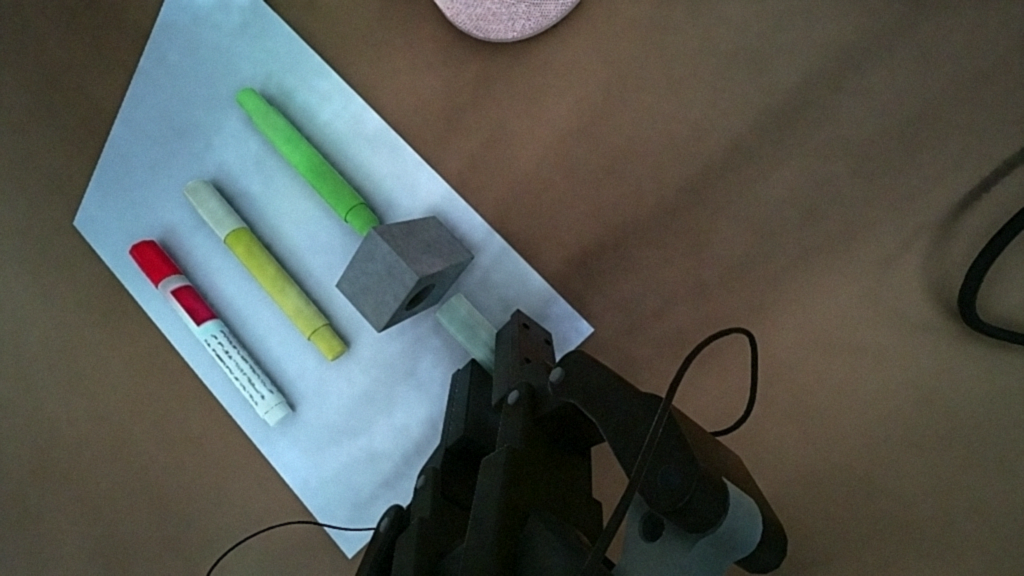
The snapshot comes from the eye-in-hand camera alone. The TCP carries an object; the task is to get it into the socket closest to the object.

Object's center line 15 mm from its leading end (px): [470, 328]
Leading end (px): [447, 304]
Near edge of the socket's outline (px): [416, 293]
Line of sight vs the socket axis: 75°
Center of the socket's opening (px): [420, 297]
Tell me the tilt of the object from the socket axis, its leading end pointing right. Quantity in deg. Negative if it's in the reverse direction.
0
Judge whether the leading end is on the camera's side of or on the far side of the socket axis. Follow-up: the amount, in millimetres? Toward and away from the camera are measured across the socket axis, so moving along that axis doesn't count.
9.5 mm to the far side
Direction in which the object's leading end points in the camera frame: [-0.70, -0.71, 0.09]
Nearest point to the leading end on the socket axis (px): [433, 311]
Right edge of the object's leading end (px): [460, 293]
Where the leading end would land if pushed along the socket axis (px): [434, 291]
